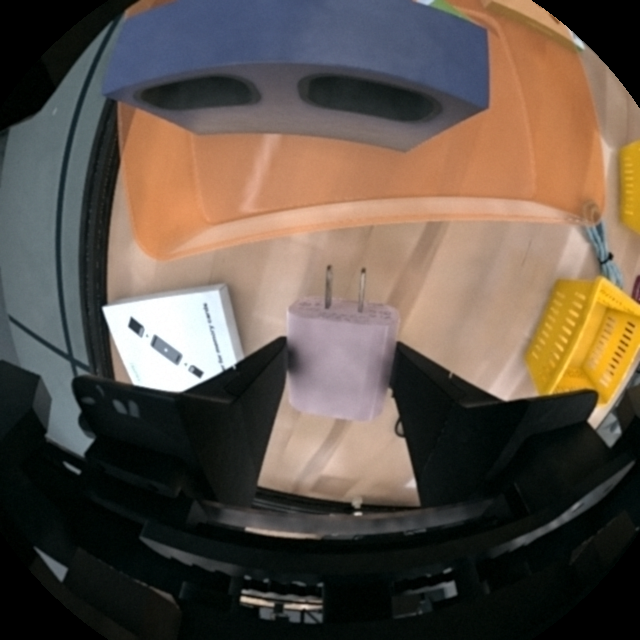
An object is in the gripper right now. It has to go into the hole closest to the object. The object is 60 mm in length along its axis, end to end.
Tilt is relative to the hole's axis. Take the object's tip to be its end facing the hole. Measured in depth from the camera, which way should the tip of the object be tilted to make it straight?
Toward the camera

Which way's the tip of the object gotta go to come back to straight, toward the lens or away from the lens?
Toward

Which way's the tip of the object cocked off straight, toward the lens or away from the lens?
Away

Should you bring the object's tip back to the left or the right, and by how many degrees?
The right, 6°

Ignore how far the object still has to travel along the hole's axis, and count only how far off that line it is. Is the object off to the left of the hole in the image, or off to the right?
It's off to the right.
